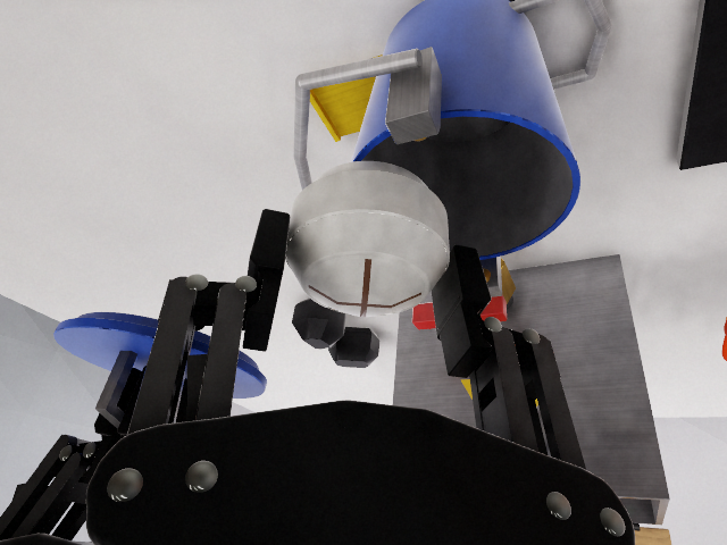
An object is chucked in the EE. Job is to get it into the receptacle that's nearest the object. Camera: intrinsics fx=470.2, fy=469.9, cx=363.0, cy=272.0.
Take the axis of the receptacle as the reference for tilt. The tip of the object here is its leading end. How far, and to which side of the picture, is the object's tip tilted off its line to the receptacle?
3° to the left
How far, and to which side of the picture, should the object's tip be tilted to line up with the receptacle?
3° to the right
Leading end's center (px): (369, 203)
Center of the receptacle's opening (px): (457, 201)
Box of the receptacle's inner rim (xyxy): [351, 117, 572, 258]
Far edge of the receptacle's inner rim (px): (446, 258)
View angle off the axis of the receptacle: 50°
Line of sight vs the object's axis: 50°
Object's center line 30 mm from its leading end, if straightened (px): (358, 291)
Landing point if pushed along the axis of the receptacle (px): (370, 199)
